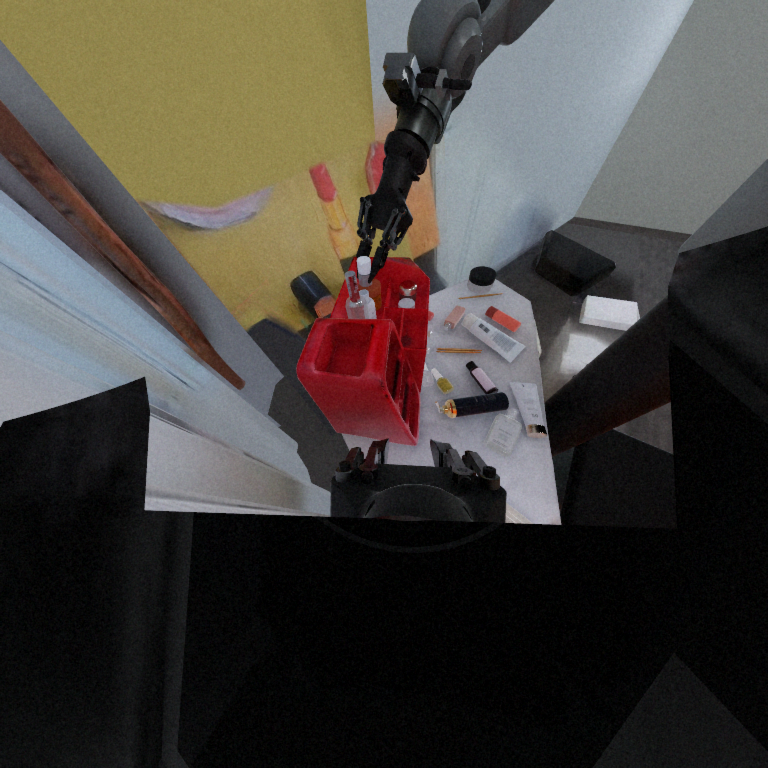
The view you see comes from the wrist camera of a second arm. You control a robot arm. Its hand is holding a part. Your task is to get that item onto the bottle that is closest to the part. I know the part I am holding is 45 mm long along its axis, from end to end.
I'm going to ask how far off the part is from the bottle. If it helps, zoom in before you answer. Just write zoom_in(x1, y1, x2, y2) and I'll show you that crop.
zoom_in(310, 220, 410, 320)
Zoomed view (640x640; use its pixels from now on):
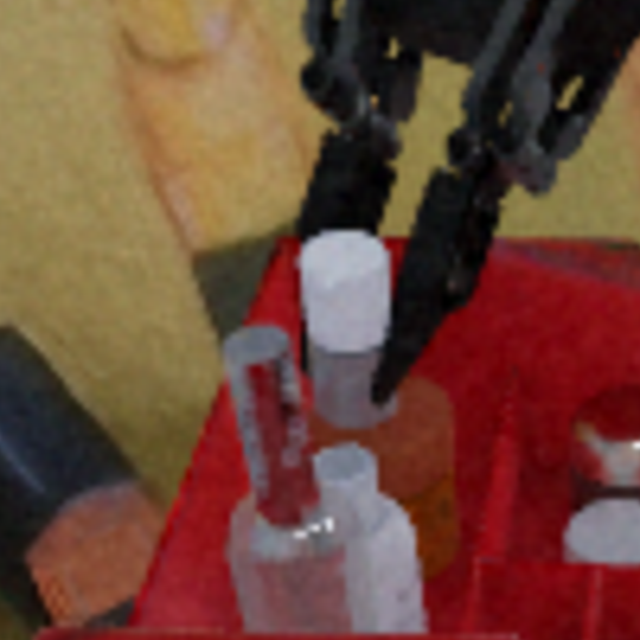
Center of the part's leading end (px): [357, 404]
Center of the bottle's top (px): [341, 464]
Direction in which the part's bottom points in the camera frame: [0.01, 0.53, 0.85]
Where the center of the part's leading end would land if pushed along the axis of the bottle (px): [364, 451]
